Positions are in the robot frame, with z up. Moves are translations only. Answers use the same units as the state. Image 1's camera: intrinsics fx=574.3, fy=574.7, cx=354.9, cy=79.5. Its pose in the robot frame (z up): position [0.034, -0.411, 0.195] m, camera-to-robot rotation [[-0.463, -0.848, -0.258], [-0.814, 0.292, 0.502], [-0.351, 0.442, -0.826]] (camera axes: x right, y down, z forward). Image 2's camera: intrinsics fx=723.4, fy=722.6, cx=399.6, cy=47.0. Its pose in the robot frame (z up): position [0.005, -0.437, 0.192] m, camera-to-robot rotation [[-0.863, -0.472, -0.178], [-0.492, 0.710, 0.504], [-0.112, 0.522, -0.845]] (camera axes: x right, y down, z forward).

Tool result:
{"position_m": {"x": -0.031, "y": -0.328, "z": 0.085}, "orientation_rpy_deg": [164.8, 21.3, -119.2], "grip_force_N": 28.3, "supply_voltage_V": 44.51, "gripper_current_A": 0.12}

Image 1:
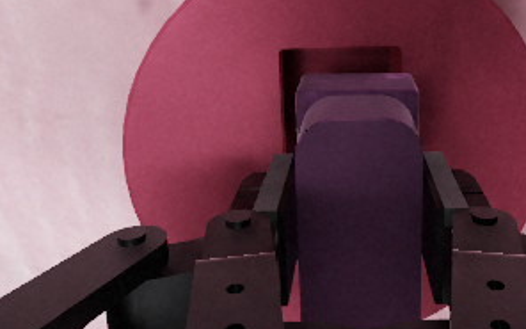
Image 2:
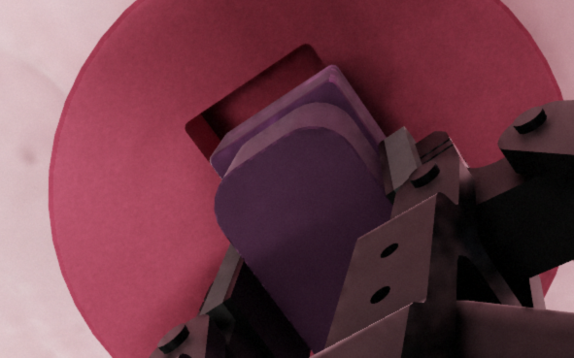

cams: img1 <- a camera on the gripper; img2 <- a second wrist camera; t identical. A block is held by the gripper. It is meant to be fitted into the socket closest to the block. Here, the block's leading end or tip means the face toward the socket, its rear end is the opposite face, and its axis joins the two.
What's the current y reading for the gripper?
-0.328
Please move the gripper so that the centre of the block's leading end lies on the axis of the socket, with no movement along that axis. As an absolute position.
{"x": -0.024, "y": -0.327, "z": 0.086}
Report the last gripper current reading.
0.12 A
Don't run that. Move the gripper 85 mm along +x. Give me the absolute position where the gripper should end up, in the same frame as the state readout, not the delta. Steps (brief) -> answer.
Now at {"x": -0.031, "y": -0.328, "z": 0.085}
Move by {"x": 0.085, "y": 0.000, "z": 0.000}
x: -0.031 + 0.085 = 0.054
y: -0.328 + 0.000 = -0.328
z: 0.085 + 0.000 = 0.085
So: {"x": 0.054, "y": -0.328, "z": 0.085}
